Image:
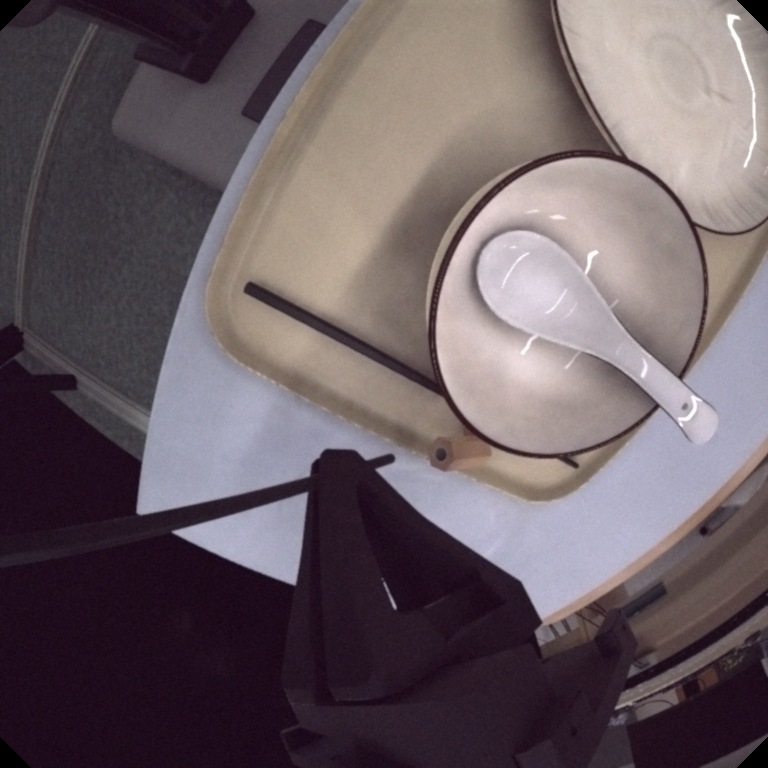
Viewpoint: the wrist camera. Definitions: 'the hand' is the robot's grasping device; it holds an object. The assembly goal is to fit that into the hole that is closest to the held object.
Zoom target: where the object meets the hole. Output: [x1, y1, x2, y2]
[360, 410, 470, 520]
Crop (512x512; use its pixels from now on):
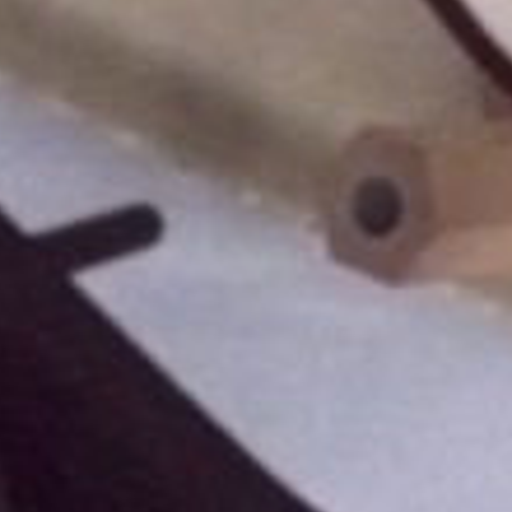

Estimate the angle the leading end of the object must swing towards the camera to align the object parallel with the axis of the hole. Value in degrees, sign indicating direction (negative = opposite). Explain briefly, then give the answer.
If it were straight, the object would be seen about 44° from end-on
It's seen about 38° from end-on
Its rear end leans 44 - 38 = 6° towards the camera, so its leading end points away from the camera
Answer: 6

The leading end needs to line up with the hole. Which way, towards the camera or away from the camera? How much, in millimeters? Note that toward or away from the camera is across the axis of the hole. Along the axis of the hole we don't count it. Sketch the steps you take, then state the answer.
Leading end at (150, 223), hole at (376, 206)
Gap along the axis ≈ 33.1 mm
Pushed straight in, it lands at (376, 206)
Its miss has a component of 0.0 px away from the camera
Scale that way ≈ 7.88 px/mm
Offset = 0.0 / 7.88 = 0.0 mm
Answer: 0.0 mm

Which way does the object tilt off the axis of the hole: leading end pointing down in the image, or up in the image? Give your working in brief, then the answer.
Leading end at (150, 223)
10 mm back along its center line: (79, 246)
If it were straight, that would be at (66, 228)
The difference has a component of 18.7 px down in the image
At about 12.01 px/mm, that's 18.7 / 12.01 = 1.6 mm
Its rear end leans asin(1.6 / 10) = 9° that way, so its leading end points up in the image
Answer: up
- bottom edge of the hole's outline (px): (379, 239)
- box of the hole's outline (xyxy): [350, 174, 403, 239]
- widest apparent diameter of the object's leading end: 49 px
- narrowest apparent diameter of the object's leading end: 39 px
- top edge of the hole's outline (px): (374, 174)
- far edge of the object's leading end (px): (130, 224)
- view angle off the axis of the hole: 37°
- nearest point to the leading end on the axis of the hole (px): (150, 223)
